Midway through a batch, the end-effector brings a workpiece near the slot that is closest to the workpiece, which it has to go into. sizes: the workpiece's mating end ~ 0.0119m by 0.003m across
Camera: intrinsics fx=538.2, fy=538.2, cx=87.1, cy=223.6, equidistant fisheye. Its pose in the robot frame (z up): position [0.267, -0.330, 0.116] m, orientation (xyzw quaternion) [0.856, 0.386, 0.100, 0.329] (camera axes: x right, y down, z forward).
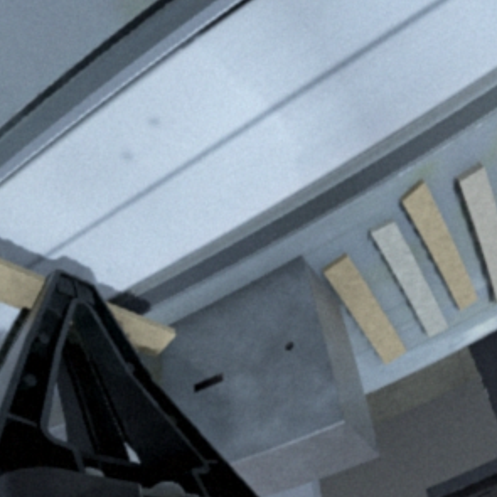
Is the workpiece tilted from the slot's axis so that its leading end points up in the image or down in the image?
Up

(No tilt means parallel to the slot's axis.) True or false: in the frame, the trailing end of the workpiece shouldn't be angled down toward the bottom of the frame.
True

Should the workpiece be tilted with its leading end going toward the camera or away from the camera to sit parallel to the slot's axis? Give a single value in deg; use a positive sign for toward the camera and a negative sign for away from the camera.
-1.6

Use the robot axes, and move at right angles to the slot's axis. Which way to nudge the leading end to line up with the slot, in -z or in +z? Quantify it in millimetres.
5 mm -z

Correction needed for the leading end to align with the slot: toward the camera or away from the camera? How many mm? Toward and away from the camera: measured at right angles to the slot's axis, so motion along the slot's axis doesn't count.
8 mm away

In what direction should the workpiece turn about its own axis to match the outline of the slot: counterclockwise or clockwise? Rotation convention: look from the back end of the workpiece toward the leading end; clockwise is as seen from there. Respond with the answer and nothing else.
Clockwise

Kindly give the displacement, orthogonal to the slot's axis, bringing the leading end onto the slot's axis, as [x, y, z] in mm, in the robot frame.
[0.0, -6.4, -5.1]

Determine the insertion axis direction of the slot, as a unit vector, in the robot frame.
[1.00, 0.00, 0.00]

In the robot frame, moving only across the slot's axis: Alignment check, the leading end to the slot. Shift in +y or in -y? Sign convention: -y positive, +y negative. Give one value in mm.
6

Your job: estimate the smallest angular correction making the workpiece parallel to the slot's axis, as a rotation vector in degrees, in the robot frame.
[0, -8, -13]
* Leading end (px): x=166, y=343
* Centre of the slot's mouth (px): x=208, y=382
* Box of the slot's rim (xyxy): [194, 372, 222, 392]
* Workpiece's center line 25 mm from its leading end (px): x=103, y=321
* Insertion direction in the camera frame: [0.68, 0.59, 0.43]
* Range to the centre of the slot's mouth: 20.7 cm

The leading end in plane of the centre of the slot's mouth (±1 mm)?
No
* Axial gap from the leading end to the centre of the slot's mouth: 35 mm
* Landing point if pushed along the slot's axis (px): x=223, y=388
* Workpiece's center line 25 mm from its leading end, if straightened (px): x=115, y=303
